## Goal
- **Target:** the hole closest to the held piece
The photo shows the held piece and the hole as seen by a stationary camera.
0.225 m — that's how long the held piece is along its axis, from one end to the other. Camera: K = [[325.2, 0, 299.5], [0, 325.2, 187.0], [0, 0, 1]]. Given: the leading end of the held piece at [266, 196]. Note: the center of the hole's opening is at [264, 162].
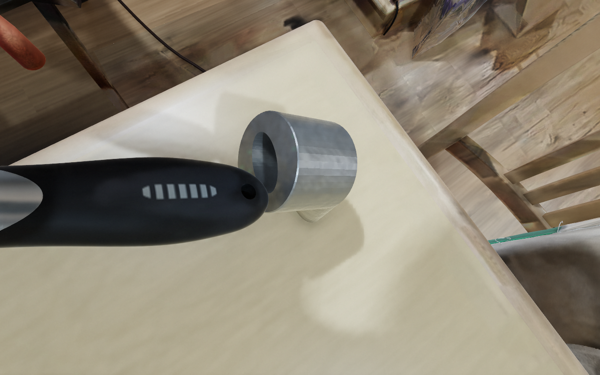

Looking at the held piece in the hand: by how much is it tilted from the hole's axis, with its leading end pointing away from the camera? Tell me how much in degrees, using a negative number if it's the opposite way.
2
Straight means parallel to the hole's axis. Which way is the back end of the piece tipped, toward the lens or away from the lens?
Toward the lens
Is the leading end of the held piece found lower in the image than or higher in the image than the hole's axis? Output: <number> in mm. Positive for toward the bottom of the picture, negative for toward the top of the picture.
14.8
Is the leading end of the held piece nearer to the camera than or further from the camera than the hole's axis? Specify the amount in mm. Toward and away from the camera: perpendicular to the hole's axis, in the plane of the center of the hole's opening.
5.3 mm nearer
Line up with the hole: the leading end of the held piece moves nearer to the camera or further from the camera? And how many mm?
5.3 mm further
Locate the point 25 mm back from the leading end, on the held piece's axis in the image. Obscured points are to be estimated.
[213, 198]
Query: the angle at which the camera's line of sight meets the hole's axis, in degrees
54
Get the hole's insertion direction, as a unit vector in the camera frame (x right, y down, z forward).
[0.74, -0.01, 0.67]
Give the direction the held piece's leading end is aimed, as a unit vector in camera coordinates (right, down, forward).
[0.72, -0.01, 0.70]
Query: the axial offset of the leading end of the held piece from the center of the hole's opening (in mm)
2.6
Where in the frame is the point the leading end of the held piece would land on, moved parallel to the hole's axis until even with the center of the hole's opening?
[271, 196]
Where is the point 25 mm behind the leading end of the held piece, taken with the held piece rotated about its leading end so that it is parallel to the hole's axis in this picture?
[212, 198]
